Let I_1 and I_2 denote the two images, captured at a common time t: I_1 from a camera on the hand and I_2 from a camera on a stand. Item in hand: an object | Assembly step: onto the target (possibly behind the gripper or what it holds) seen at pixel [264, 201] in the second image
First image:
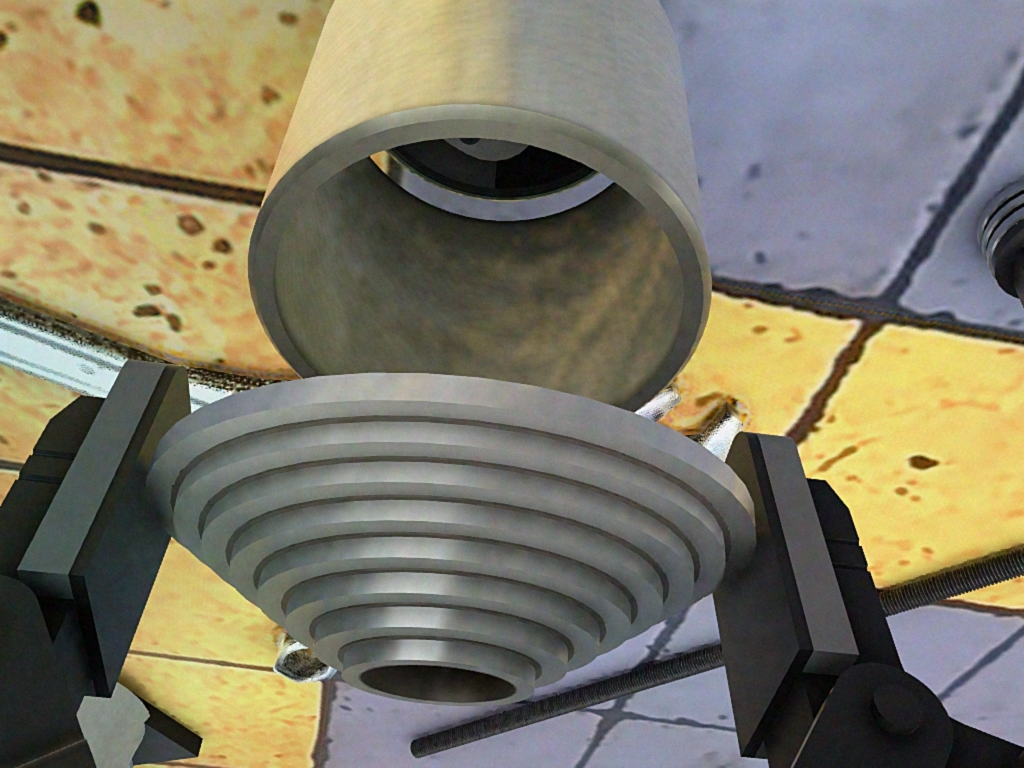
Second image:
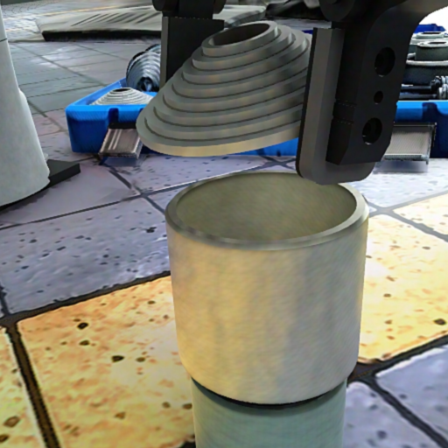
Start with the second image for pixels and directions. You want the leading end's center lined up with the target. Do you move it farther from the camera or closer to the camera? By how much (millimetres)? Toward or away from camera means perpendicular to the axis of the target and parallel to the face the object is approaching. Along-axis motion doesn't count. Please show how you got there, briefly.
The second image: leading end at (252, 101), target at (264, 201)
The first image: leading end at (454, 518), target at (478, 312)
Let g be the gap along the axis, d the offset away from the second image's camera, and s the offset to the right in the second image
s ≈ -3.1 mm
In the second image it looks 31.7 mm out along the axis: 0.93 g + 0.38 d = 31.7
In the first image it looks -0.6 mm across the axis (right is positive): -0.8 d + 0.6 s = -0.6
Solving: g = 34.7 mm, d = -1.6 mm
=> farther, 1.6 mm
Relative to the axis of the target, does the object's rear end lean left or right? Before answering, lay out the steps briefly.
Leading end at (252, 101)
20 mm back along its center line: (239, 37)
If it were straight, that would be at (251, 33)
The difference has a component of 11.8 px left
At about 3.38 px/mm, that's 11.8 / 3.38 = 3.5 mm
Its rear end leans asin(3.5 / 20) = 10° that way, so its leading end points right
=> left
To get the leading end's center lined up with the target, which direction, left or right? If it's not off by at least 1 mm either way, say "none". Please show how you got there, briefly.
Leading end at (252, 101), target at (264, 201)
Gap along the axis ≈ 34.9 mm
Pushed straight on, it lands at (255, 203)
Its miss has a component of 9.2 px left
Scale that way ≈ 2.94 px/mm
Offset = 9.2 / 2.94 = 3.1 mm
=> right
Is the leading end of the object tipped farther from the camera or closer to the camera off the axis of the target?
farther
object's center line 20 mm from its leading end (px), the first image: (438, 676)
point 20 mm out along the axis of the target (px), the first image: (469, 413)
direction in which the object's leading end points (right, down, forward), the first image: [0.06, -0.87, 0.50]
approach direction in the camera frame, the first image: [0.04, -0.74, 0.67]
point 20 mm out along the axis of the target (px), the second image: (263, 145)
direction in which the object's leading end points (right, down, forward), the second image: [0.27, 0.81, 0.53]
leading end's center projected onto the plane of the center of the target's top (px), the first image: (473, 328)
